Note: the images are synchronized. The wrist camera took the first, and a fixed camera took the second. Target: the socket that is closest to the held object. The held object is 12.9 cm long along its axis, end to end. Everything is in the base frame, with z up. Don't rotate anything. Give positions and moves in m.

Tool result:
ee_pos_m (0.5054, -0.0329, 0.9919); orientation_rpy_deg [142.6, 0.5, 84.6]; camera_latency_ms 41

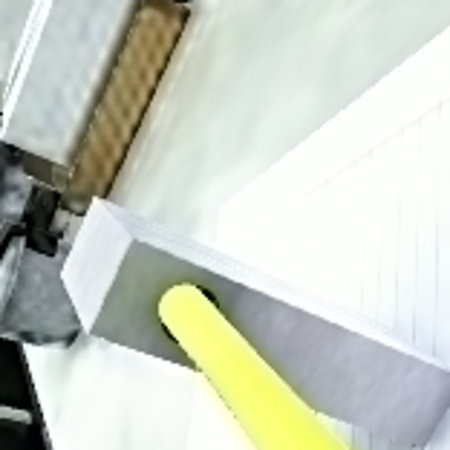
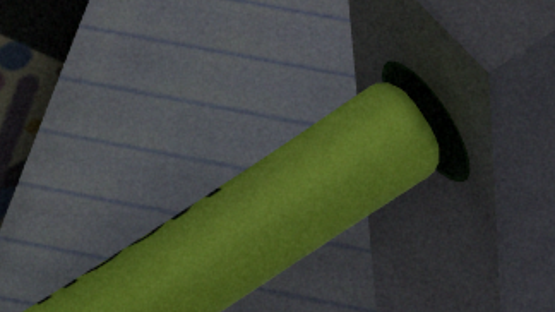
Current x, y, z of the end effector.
(0.5054, -0.0329, 0.9919)
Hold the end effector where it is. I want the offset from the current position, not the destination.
(0.0000, 0.0000, 0.0000)
